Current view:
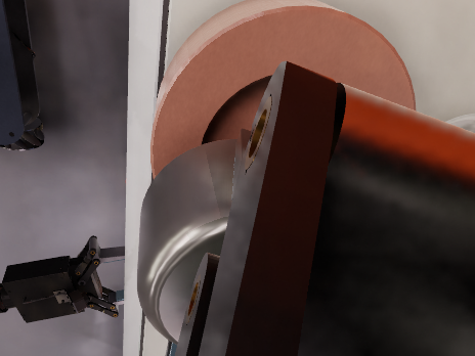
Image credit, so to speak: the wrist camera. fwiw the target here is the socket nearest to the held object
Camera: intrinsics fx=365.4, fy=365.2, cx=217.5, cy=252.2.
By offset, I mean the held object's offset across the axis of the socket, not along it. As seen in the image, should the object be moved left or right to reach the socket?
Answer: Right
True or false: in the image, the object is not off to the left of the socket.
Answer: False
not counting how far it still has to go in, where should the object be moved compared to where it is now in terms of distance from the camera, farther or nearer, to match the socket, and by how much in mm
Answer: nearer, 6.7 mm
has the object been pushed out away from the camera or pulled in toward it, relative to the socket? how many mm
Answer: pushed out away from the camera, 6.7 mm
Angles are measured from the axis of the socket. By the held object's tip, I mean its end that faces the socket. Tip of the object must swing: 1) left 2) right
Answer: 2
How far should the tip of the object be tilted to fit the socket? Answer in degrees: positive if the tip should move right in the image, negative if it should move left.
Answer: +3°
